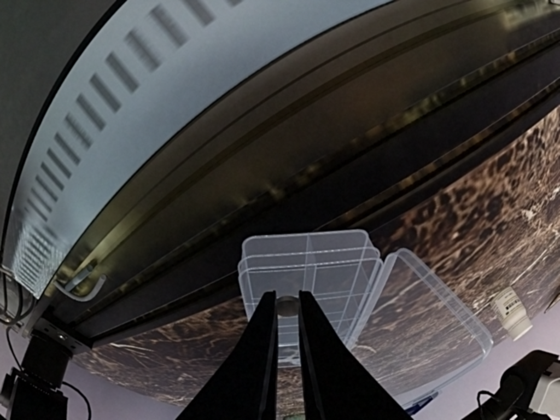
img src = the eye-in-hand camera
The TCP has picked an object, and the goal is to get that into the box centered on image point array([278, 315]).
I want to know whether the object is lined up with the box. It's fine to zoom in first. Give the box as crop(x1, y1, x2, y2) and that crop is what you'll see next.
crop(200, 150, 390, 340)
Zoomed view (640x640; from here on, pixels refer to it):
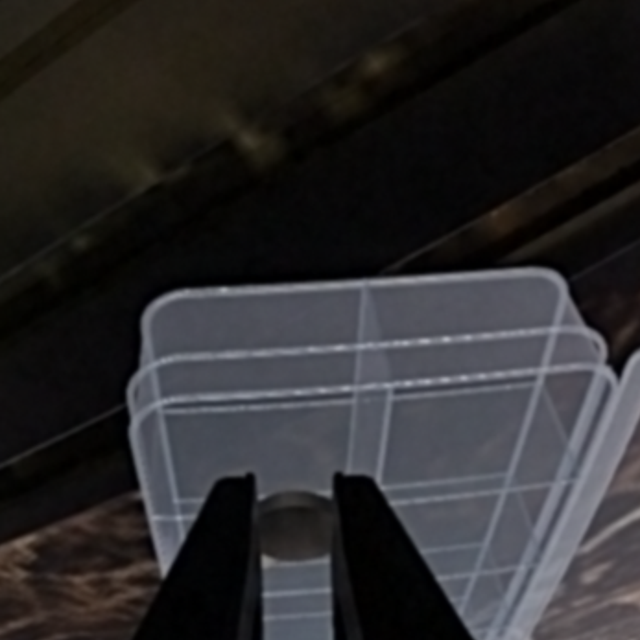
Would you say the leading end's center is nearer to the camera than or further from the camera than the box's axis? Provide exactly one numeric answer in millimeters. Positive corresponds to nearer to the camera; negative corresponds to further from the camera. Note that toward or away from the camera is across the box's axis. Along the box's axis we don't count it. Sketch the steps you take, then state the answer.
Leading end at [295, 512], box at [264, 557]
Gap along the axis ≈ 5.2 mm
Pushed straight in, it lands at [292, 479]
Its miss has a component of 75.1 px nearer to the camera
Scale that way ≈ 3.77 px/mm
Offset = 75.1 / 3.77 = 19.9 mm
So: 19.9
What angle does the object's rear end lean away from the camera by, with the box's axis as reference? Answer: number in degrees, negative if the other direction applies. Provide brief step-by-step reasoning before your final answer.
Leading end at [295, 512]
10 mm back along its center line: [296, 576]
If it were straight, that would be at [302, 579]
The difference has a component of 3.3 px nearer to the camera
At about 3.9 px/mm, that's 3.3 / 3.9 = 0.8 mm
Its rear end leans asin(0.8 / 10) = 5° that way, so its leading end points further from the camera
So: -5
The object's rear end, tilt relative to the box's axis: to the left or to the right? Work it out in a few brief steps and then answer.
Leading end at [295, 512]
10 mm back along its center line: [296, 576]
If it were straight, that would be at [302, 579]
The difference has a component of 5.8 px to the left
At about 8.45 px/mm, that's 5.8 / 8.45 = 0.7 mm
Its rear end leans asin(0.7 / 10) = 4° that way, so its leading end points to the right
So: Left
